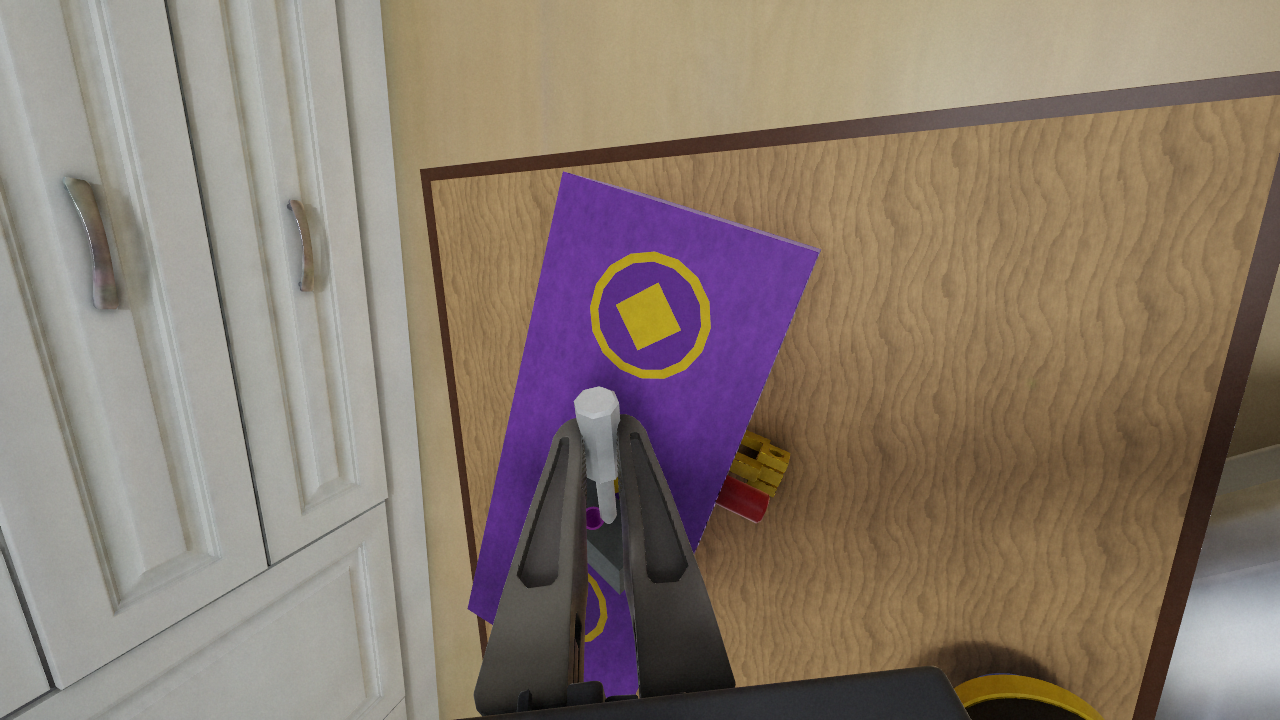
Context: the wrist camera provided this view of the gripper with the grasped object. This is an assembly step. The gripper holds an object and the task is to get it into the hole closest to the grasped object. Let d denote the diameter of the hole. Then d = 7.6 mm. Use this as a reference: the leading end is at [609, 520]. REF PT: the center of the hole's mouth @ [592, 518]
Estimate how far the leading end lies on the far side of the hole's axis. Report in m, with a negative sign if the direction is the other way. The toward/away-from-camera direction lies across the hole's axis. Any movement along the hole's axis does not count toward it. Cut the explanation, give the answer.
-0.0064
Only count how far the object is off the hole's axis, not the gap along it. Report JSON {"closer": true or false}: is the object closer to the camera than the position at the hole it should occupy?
{"closer": true}
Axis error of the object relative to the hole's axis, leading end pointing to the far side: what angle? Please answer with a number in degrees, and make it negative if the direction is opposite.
-12
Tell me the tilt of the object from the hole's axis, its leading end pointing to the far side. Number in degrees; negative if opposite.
-12
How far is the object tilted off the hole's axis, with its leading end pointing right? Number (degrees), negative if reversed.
1
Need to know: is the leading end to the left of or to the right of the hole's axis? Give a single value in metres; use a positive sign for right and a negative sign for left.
0.0060
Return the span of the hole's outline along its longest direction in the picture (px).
20
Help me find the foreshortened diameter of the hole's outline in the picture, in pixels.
18
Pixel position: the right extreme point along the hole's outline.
[602, 516]
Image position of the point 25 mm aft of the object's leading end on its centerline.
[604, 479]
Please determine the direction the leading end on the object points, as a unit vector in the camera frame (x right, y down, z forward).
[0.02, 0.76, 0.65]
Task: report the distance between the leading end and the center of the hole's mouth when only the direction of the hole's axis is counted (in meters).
0.0130
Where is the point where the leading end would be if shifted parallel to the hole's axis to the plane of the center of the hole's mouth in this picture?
[609, 532]
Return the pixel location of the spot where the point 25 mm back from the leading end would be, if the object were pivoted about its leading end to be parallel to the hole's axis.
[607, 493]
